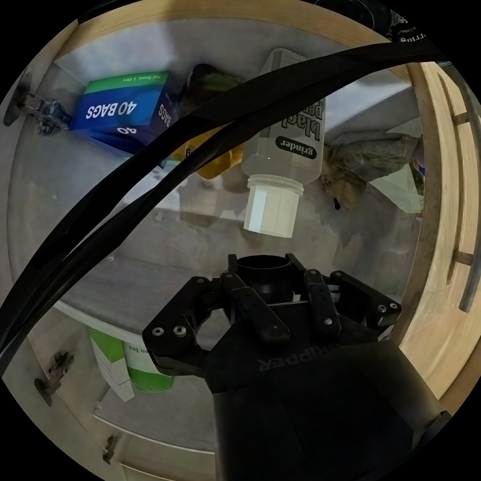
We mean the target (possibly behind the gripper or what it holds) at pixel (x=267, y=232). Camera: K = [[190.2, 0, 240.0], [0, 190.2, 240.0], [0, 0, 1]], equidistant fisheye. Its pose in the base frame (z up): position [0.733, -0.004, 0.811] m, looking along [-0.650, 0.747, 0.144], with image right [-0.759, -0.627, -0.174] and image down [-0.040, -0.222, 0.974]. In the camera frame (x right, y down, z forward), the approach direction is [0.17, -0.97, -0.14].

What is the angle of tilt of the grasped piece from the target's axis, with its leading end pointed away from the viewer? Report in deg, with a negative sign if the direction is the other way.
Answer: -2

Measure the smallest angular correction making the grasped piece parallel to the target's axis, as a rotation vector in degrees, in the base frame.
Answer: [-7, 9, 0]

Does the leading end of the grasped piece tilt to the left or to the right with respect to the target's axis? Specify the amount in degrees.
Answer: 11° left

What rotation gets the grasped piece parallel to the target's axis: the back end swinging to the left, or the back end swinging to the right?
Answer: Left

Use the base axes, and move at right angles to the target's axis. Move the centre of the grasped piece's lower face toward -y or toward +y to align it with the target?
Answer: +y

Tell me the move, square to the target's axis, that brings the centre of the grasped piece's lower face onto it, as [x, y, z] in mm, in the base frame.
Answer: [-4.5, 5.1, 0.0]

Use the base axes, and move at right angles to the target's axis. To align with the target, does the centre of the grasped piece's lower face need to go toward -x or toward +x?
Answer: -x

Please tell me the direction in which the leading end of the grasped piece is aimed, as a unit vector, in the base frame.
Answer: [0.16, 0.13, -0.98]
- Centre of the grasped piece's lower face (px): [263, 260]
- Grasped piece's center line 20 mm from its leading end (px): [262, 283]
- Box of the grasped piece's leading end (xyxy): [234, 254, 291, 269]
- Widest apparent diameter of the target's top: 48 px
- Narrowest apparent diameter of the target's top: 4 px
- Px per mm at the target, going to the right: 1.2

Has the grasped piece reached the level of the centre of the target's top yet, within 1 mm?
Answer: No
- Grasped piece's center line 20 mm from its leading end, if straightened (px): [258, 283]
